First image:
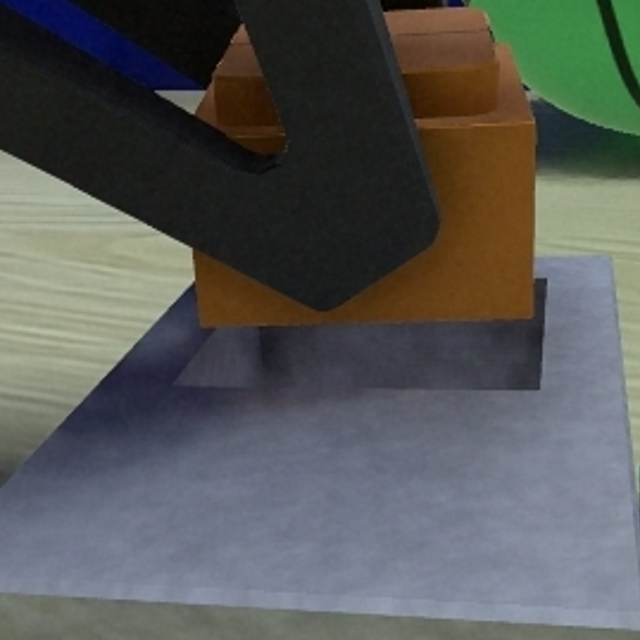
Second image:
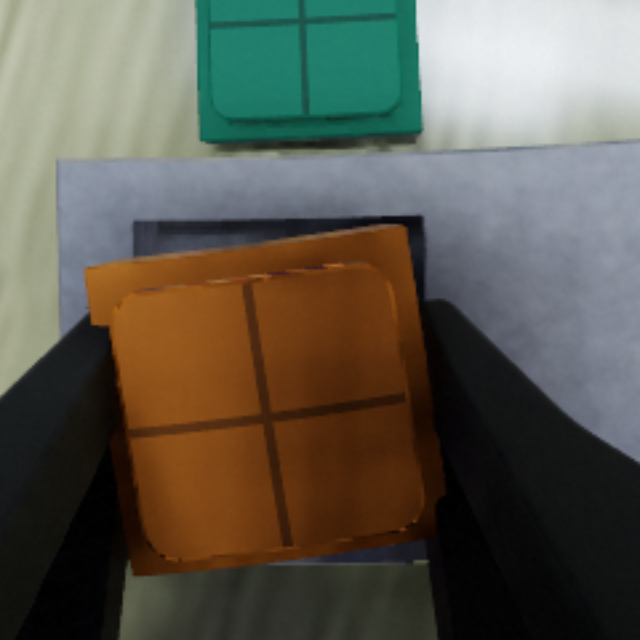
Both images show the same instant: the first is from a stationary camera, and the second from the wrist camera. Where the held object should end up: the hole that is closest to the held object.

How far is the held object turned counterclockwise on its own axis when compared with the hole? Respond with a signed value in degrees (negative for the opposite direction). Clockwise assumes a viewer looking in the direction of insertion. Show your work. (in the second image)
Across its leading end, its midline runs from [132, 395] to [408, 358]
Matched to the hole, that would run from [131, 380] to [409, 374]
So it's rolled about 7° counterclockwise
Answer: 7
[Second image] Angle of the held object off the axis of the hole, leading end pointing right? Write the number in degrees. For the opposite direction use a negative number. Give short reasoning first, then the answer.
Leading end at [270, 379]
20 mm back along its center line: [267, 410]
If it were straight, that would be at [245, 415]
The difference has a component of 22.0 px right
At about 10.42 px/mm, that's 22.0 / 10.42 = 2.1 mm
Its tail end leans asin(2.1 / 20) = 6° that way, so its leading end points left
Answer: -6
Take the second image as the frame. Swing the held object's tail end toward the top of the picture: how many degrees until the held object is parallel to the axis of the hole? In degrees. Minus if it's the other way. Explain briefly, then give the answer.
Leading end at [270, 379]
20 mm back along its center line: [267, 410]
If it were straight, that would be at [245, 415]
The difference has a component of 5.7 px toward the top of the picture
At about 9.94 px/mm, that's 5.7 / 9.94 = 0.6 mm
Its tail end leans asin(0.6 / 20) = 2° that way, so its leading end points toward the bottom of the picture
Answer: -2
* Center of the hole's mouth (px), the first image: [375, 327]
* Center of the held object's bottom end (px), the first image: [368, 260]
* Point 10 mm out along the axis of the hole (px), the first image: [370, 238]
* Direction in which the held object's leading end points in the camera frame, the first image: [0.08, 0.91, 0.41]
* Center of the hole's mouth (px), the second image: [280, 364]
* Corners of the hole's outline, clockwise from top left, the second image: [132, 220], [424, 214], [432, 501], [141, 500]
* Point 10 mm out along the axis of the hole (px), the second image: [270, 379]
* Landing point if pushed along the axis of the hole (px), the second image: [277, 368]
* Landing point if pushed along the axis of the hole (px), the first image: [371, 326]
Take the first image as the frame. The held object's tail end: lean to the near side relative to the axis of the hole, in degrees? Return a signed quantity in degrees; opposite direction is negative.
6
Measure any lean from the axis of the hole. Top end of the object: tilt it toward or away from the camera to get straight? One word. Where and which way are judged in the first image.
away
